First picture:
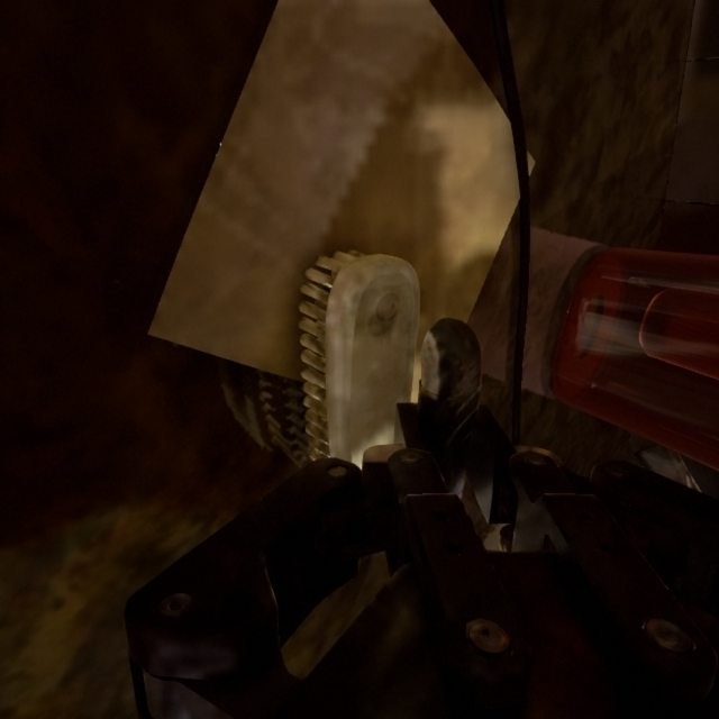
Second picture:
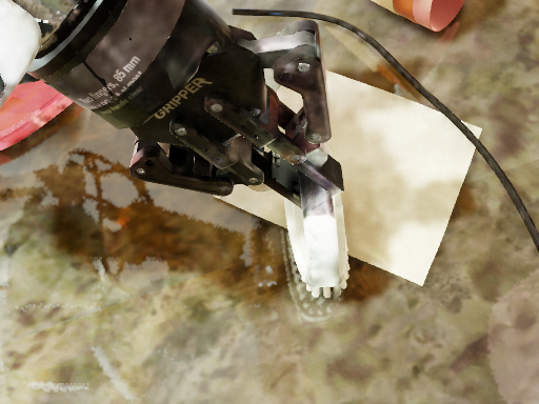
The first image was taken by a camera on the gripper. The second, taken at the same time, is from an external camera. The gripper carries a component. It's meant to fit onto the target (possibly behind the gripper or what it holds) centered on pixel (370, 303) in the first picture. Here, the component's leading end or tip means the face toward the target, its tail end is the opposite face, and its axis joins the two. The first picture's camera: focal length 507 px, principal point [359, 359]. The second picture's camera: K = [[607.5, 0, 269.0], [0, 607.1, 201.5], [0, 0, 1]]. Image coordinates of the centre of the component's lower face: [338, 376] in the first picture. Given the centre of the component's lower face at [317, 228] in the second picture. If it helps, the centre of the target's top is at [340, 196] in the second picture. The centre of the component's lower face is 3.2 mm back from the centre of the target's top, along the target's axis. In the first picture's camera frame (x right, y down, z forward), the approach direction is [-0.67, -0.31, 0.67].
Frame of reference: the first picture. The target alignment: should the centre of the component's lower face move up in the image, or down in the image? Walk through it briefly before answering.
Leading end at [338, 376], target at [370, 303]
Gap along the axis ≈ 3.2 mm
Pushed straight on, it lands at [333, 373]
Its miss has a component of 79.5 px down in the image
Scale that way ≈ 2.42 px/mm
Offset = 79.5 / 2.42 = 32.9 mm
So: up
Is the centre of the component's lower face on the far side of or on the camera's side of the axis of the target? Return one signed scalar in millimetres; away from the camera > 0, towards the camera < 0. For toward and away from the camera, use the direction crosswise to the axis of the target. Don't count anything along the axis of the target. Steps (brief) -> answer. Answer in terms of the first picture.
The first picture: leading end at [338, 376], target at [370, 303]
The second picture: leading end at [317, 228], target at [340, 196]
Let g be the gap along the axis, d the offset away from the first picture's camera, and s the offset downward in the first picture
s ≈ 32.8 mm
In the first picture it looks -2.5 mm out along the axis: 0.73 g + 0.68 d - 0.07 s = -2.5
In the second picture it looks -11.7 mm across the axis (right is positive): 0.97 d - 0.25 s = -11.7
Solving: g = 3.1 mm, d = -3.6 mm
So: -3.6
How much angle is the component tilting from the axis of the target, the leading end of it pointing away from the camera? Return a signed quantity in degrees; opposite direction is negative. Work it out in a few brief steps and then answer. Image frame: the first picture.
Leading end at [338, 376]
50 mm back along its center line: [430, 425]
If it were straight, that would be at [432, 425]
The difference has a component of 2.1 px towards the camera
At about 1.6 px/mm, that's 2.1 / 1.6 = 1.3 mm
Its tail end leans asin(1.3 / 50) = 1° that way, so its leading end points away from the camera
So: 1
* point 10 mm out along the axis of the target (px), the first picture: [387, 309]
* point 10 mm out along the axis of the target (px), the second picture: [341, 188]
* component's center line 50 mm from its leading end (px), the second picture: [320, 188]
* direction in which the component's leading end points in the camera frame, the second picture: [0.03, 0.53, 0.85]
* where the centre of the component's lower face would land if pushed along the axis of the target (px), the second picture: [316, 230]
